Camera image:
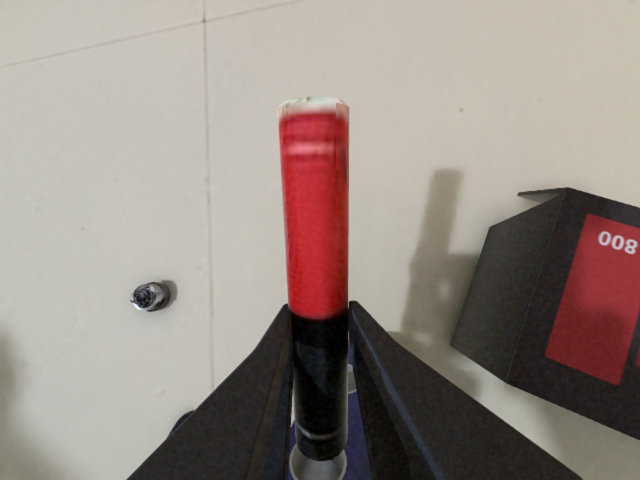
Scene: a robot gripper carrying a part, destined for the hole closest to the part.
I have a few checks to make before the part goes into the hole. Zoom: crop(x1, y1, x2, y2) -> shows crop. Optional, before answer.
crop(180, 210, 450, 480)
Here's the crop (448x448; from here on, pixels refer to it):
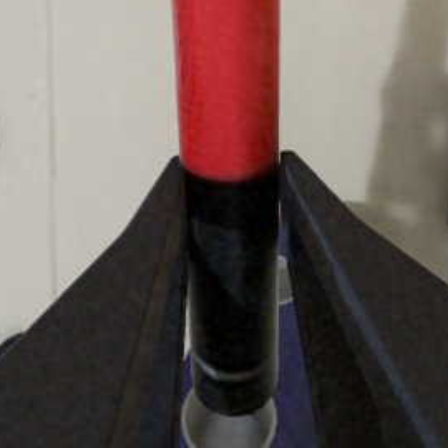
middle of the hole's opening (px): (228, 413)
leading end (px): (234, 377)
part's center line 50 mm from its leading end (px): (230, 211)
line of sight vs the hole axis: 36°
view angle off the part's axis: 40°
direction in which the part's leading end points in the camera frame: [0.02, 0.97, 0.26]
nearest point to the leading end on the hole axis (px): (228, 371)
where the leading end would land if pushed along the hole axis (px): (234, 420)
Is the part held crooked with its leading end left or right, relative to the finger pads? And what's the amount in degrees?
0°
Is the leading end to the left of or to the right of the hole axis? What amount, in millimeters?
right, 1.6 mm
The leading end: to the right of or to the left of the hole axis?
right
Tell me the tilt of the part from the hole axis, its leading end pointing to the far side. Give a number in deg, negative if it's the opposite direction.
-1
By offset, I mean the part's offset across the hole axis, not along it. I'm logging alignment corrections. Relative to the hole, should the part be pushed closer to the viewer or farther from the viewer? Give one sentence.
It should be pushed farther from the viewer.
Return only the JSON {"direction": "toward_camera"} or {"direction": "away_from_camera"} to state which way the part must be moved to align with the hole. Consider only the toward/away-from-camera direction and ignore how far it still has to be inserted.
{"direction": "away_from_camera"}
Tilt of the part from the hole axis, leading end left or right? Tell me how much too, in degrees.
right, 1°
